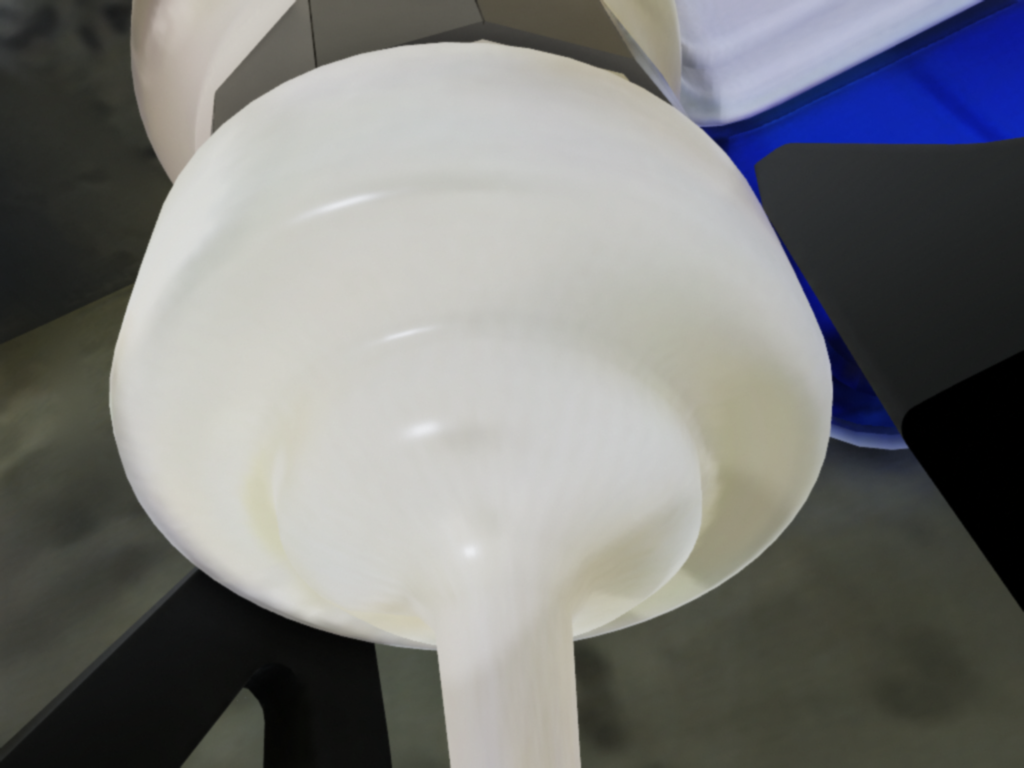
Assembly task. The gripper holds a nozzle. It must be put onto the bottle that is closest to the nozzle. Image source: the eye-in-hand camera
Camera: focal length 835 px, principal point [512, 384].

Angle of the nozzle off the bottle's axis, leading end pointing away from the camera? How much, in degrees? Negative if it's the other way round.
+6.6
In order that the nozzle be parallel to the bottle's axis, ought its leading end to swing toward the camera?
Yes
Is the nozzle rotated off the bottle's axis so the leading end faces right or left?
Right
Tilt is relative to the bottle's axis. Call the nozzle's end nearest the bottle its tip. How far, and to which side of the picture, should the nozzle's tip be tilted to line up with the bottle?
5.9° to the left
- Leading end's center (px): [479, 337]
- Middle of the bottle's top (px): [470, 276]
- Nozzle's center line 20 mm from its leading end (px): [495, 512]
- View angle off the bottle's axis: 42.7 deg
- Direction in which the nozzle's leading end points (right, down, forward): [-0.09, -0.69, 0.72]
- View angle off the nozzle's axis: 40.6 deg
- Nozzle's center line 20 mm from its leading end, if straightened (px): [527, 523]
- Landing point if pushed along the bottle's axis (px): [463, 277]
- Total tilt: 8.8 deg
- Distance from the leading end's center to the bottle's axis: 0.7 mm
